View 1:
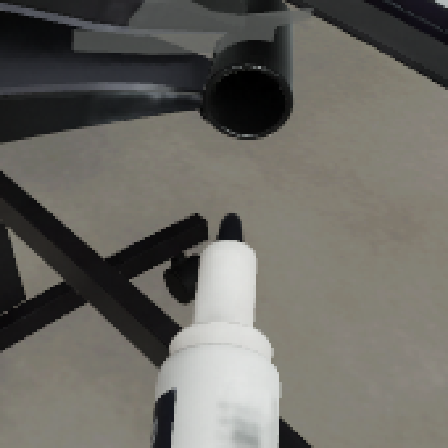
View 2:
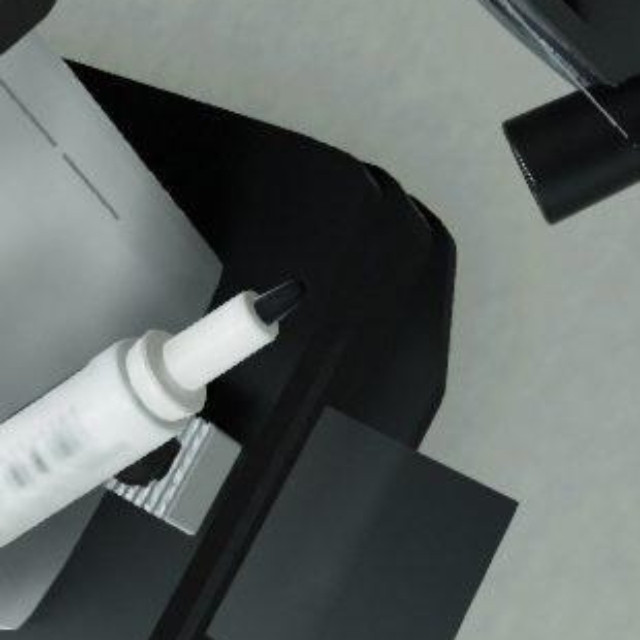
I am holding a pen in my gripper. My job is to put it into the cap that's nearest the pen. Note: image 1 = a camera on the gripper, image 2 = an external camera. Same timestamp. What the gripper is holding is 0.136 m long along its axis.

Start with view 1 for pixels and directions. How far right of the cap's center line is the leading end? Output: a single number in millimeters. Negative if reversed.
0
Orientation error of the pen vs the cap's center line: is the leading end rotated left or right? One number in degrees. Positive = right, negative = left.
-2
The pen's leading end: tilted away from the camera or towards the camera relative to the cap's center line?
towards
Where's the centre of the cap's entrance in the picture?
(247,103)
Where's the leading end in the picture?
(232,214)
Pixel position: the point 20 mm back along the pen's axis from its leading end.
(222,332)
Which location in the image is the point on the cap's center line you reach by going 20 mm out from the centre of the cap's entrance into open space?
(237,164)
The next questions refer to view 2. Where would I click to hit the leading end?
(306,284)
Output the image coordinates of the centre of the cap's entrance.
(524,174)
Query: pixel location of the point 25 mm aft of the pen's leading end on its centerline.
(162,378)
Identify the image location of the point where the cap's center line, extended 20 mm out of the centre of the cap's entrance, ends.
(379,242)
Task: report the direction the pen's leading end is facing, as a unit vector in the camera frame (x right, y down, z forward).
[0.78, -0.53, -0.34]
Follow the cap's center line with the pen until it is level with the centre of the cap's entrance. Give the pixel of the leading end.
(527,181)
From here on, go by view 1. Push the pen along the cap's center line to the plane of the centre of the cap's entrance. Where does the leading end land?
(247,111)
